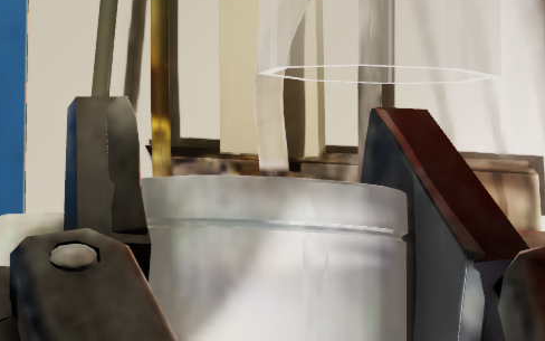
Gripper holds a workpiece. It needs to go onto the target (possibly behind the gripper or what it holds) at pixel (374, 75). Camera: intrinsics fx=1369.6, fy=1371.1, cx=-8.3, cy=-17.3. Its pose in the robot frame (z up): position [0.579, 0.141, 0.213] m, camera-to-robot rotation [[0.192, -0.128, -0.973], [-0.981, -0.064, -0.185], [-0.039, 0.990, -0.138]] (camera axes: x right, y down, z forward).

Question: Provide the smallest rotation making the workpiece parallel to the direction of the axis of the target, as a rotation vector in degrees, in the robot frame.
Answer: [2, -5, 0]

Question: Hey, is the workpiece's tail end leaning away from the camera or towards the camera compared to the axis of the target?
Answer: Towards

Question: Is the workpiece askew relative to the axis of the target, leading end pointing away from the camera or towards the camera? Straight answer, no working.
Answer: Away

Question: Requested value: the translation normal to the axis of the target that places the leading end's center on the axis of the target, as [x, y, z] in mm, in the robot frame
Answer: [1.9, -12.5, 0.0]

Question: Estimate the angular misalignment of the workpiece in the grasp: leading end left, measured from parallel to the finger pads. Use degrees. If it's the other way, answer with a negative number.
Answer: -1

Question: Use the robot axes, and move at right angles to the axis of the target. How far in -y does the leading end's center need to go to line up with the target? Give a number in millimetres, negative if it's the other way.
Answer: 12.5

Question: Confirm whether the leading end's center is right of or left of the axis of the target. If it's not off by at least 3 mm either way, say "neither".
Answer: Left

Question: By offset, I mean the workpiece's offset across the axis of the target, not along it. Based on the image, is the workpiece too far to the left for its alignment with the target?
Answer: Yes

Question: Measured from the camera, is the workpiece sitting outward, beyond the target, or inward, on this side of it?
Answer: Inward

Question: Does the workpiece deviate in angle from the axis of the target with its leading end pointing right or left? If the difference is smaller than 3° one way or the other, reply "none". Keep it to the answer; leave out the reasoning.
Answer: none

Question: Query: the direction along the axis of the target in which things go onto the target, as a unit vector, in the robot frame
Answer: [0.00, 0.00, -1.00]

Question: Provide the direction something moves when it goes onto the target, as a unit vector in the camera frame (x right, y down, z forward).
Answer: [0.04, -0.99, 0.14]

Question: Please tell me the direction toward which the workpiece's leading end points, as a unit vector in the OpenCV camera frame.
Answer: [0.05, -0.97, 0.22]

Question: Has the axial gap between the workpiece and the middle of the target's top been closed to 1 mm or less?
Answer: No

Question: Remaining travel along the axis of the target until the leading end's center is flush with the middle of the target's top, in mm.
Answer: 13.2 mm

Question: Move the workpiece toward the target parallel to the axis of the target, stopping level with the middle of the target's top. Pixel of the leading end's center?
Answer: [264, 70]

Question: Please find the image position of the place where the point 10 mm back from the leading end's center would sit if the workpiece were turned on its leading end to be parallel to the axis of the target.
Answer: [261, 279]
